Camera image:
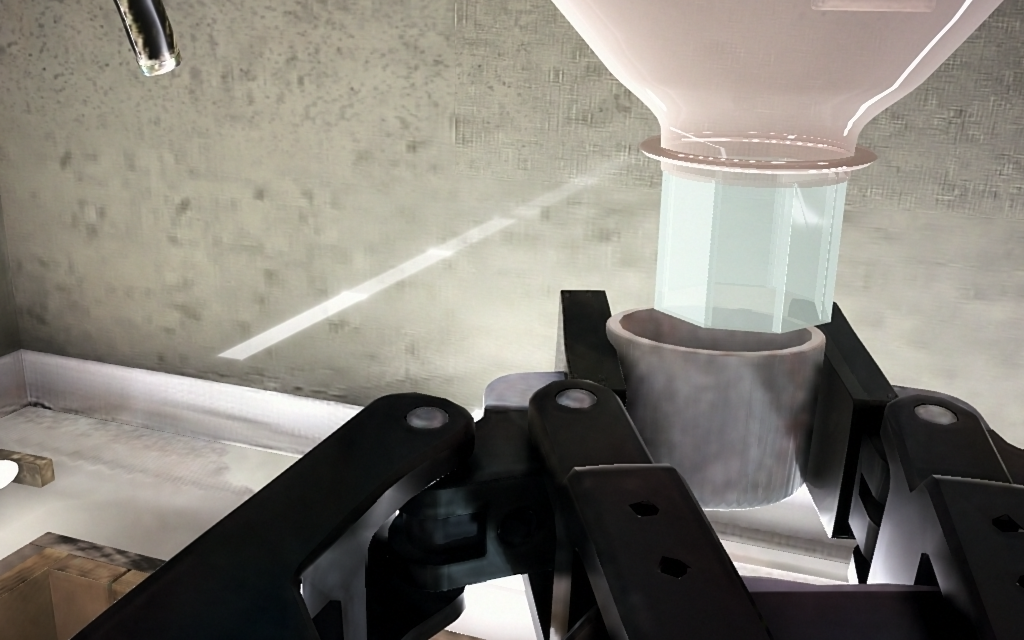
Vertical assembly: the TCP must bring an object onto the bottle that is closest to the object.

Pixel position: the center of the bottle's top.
(739, 305)
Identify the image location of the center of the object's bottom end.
(714, 325)
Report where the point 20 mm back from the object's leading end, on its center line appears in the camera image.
(703, 451)
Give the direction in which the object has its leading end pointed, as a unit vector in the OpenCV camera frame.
[0.04, -0.97, -0.24]
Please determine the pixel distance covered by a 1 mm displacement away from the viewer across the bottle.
1.9
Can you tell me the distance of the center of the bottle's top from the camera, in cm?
15.6 cm
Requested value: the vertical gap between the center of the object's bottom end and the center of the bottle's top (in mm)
3 mm
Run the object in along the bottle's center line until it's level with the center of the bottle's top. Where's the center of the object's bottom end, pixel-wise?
(716, 307)
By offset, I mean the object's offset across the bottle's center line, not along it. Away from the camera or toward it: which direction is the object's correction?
Away from the camera.
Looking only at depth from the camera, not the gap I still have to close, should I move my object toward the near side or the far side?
Toward the far side.
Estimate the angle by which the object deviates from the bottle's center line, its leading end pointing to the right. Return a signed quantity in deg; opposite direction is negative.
0
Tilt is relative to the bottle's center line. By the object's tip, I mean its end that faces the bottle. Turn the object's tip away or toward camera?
toward
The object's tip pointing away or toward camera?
away
